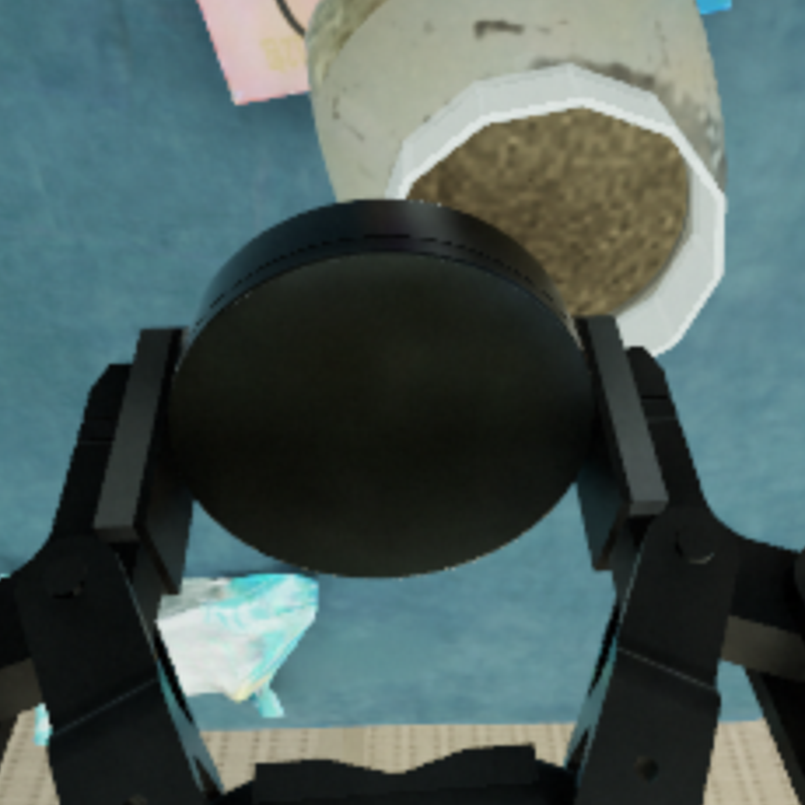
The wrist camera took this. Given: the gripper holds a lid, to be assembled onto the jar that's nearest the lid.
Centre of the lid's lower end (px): [385, 373]
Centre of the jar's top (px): [552, 268]
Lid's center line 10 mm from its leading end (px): [386, 410]
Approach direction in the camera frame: [-0.04, -0.61, 0.79]
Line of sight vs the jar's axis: 34°
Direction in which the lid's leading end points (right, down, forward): [-0.09, -0.55, 0.83]
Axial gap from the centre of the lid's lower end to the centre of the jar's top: 7 mm
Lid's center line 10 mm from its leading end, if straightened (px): [383, 414]
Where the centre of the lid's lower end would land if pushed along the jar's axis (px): [386, 347]
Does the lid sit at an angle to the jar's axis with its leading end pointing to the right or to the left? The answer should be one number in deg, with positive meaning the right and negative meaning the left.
-3
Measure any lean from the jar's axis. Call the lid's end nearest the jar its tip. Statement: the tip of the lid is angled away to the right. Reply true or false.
false
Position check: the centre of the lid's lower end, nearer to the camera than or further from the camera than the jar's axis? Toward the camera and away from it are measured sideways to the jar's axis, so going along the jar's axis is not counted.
Further
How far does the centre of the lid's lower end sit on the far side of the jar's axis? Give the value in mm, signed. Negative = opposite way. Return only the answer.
14
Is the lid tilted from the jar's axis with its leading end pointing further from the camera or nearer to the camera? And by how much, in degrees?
4° further
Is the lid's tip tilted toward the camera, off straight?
No.
